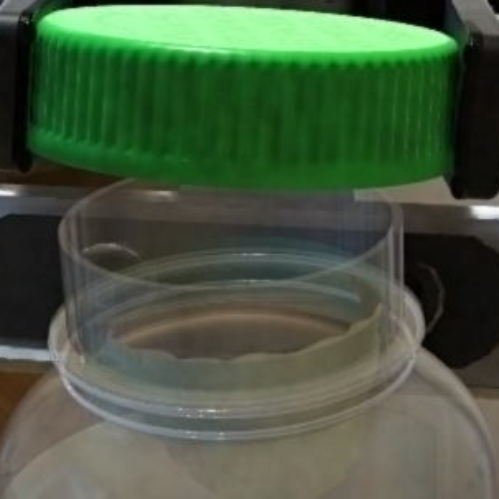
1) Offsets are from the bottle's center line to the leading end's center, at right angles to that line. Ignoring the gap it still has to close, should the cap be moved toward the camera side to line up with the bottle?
No

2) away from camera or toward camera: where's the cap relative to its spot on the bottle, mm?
toward camera, 9.3 mm

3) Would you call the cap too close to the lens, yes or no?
Yes

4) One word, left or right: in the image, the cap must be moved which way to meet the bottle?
left

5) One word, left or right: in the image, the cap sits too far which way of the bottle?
right

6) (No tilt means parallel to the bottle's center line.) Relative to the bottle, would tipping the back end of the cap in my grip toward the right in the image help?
No

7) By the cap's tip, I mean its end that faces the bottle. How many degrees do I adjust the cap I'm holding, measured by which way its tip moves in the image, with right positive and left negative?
6°

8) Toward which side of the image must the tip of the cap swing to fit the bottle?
Right

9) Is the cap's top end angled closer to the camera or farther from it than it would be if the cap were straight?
It's angled farther from the camera.

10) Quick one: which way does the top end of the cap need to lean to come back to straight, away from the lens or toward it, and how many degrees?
Toward the lens, 11°
